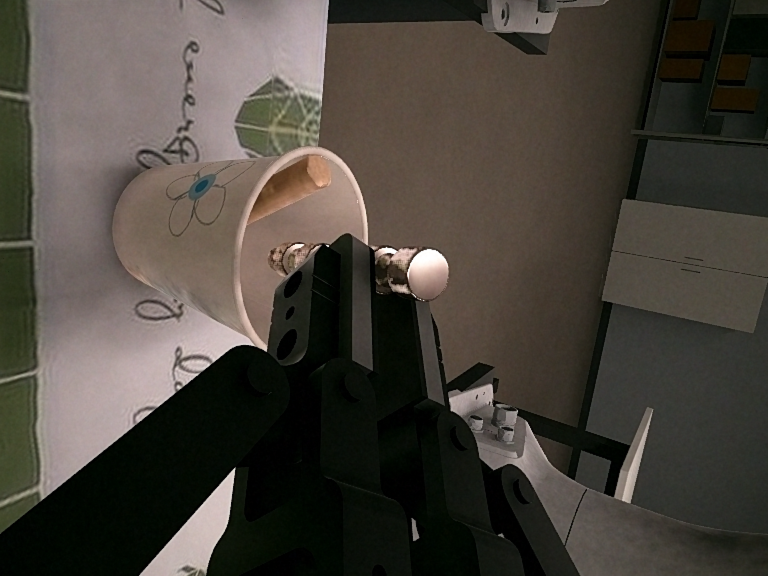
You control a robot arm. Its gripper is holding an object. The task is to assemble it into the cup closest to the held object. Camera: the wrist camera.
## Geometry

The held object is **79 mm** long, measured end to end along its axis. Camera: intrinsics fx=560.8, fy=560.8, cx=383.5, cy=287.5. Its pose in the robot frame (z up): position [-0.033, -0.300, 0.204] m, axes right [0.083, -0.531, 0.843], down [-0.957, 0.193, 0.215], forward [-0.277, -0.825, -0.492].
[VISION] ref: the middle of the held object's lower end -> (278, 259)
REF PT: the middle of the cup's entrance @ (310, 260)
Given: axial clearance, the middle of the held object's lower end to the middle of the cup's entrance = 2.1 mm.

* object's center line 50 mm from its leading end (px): (357, 267)
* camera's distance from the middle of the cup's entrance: 20.2 cm
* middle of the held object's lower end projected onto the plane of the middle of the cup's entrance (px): (273, 257)

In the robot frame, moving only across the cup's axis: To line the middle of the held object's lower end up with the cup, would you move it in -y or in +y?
-y

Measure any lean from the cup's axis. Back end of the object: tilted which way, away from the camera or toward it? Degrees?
Toward the camera, 27°

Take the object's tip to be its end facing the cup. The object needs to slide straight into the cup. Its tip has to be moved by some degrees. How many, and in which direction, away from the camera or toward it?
27 degrees, toward the camera.

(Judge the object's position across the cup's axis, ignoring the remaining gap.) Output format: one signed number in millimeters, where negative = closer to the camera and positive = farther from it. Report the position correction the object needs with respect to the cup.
19.2

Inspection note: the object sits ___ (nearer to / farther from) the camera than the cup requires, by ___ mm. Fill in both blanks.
Nearer to, 19.2 mm

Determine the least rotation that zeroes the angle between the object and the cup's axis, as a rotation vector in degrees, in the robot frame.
[24, -12, 0]

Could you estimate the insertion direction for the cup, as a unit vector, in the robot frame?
[0.00, 0.00, -1.00]

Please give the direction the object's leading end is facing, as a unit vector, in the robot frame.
[-0.20, -0.41, -0.89]

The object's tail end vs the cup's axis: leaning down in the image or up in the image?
up

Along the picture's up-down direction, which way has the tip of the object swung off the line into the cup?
Downward

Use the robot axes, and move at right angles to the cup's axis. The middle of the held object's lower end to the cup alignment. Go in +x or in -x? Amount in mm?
-x, 3.7 mm
